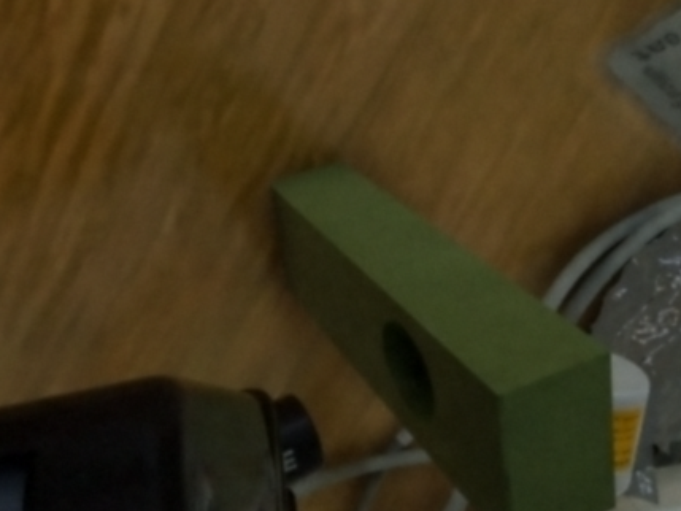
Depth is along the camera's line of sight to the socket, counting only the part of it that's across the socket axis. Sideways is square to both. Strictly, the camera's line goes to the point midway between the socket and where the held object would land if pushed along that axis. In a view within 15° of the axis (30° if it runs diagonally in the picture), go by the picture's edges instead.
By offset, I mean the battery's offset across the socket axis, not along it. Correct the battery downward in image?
No
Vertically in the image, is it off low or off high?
Low
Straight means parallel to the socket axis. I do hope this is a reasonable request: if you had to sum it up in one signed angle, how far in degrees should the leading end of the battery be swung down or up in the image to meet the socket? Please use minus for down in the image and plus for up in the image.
-3°
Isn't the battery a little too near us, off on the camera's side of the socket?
Yes
